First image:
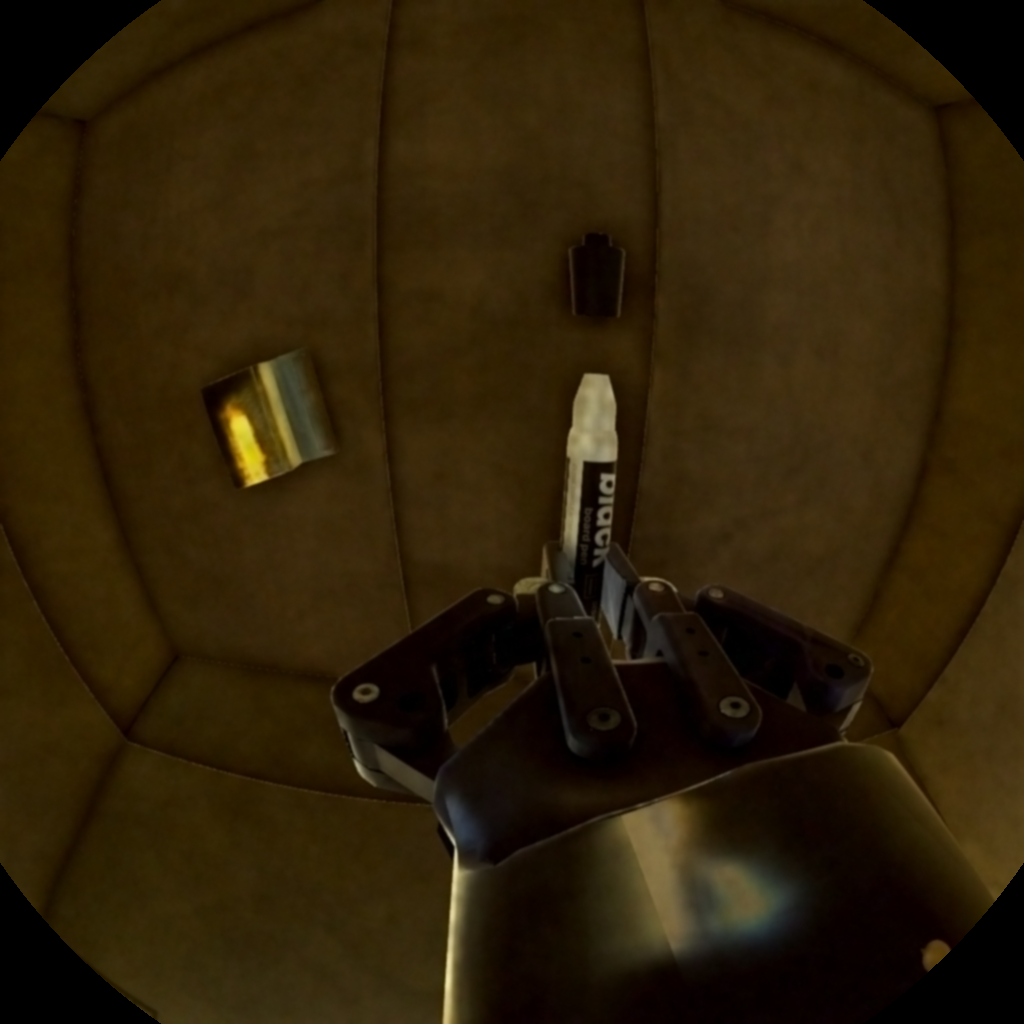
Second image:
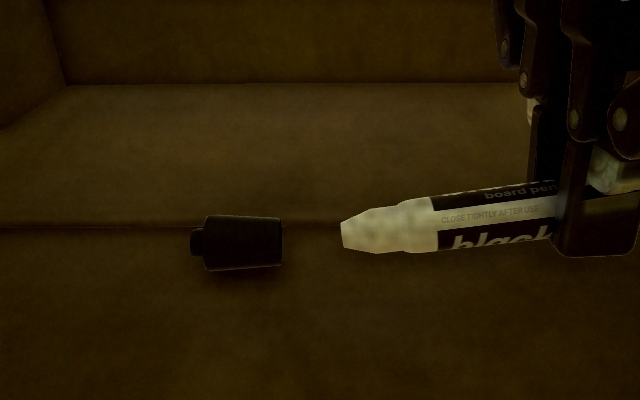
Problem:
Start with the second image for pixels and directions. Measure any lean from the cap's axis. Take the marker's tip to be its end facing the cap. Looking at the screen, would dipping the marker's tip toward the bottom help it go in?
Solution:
No
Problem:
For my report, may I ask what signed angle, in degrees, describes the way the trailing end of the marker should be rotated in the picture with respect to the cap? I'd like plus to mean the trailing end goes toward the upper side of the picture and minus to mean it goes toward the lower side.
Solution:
-6°
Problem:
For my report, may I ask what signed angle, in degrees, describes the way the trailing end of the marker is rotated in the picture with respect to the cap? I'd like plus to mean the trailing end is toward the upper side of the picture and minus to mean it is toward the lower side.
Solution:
+6°
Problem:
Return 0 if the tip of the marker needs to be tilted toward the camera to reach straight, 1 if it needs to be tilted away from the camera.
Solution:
0
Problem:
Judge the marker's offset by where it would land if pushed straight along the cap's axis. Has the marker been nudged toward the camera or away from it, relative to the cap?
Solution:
Toward it
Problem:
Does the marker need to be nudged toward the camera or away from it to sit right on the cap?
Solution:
Away from it
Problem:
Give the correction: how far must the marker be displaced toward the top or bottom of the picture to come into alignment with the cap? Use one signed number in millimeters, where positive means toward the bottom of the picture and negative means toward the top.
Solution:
+1.8 mm
